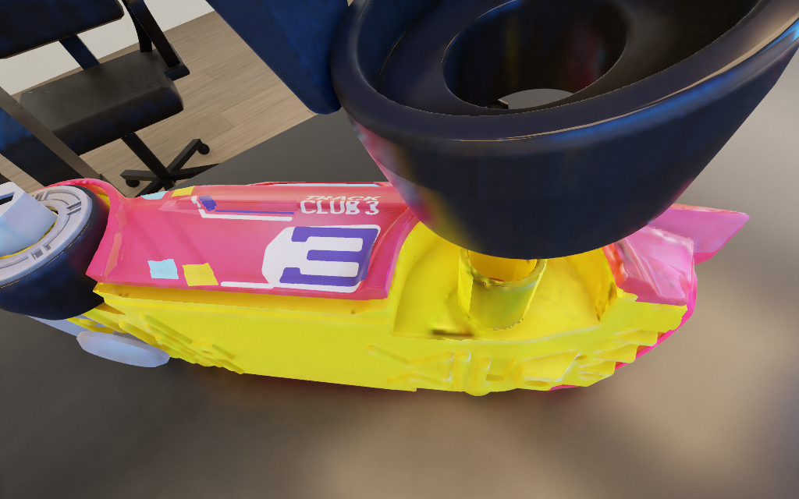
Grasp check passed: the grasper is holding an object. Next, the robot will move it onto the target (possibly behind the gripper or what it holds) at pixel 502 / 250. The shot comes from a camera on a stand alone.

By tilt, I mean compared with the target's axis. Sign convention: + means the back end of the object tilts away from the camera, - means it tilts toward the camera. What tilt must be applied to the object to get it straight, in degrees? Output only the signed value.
+9

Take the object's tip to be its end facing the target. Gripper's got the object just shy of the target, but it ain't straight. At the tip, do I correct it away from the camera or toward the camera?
Toward

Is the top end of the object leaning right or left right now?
Left

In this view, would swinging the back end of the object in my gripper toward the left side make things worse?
Yes
